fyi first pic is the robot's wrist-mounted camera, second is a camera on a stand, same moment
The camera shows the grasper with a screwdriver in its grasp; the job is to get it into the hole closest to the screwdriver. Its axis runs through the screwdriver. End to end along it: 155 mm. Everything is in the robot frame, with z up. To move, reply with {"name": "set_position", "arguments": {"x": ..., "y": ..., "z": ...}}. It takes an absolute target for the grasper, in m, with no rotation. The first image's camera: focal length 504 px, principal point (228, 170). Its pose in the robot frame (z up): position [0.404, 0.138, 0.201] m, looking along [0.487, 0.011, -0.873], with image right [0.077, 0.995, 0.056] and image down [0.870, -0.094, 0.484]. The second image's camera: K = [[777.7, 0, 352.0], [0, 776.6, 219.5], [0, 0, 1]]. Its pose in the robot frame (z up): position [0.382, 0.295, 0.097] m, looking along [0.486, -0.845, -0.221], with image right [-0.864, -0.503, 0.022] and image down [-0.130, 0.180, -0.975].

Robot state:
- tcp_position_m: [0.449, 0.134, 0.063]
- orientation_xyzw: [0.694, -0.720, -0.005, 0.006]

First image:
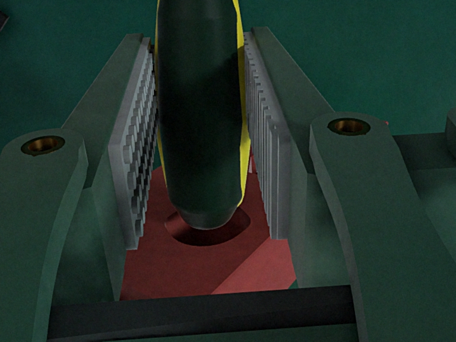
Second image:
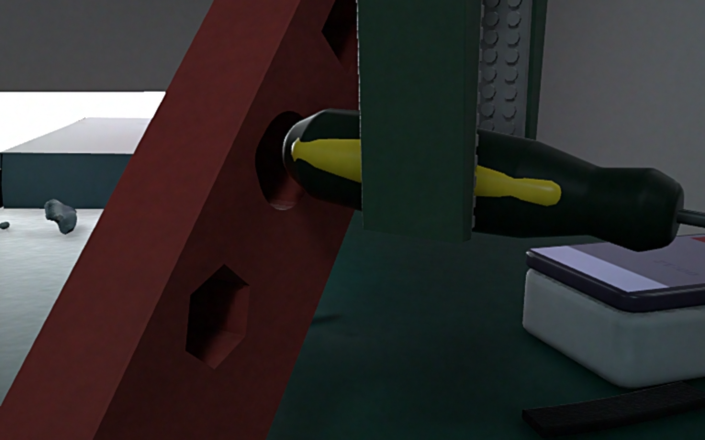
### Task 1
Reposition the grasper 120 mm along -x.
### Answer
{"name": "set_position", "arguments": {"x": 0.329, "y": 0.134, "z": 0.063}}
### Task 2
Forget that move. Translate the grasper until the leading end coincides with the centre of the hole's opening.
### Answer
{"name": "set_position", "arguments": {"x": 0.451, "y": 0.134, "z": 0.060}}
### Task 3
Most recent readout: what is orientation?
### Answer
[0.694, -0.720, -0.005, 0.006]
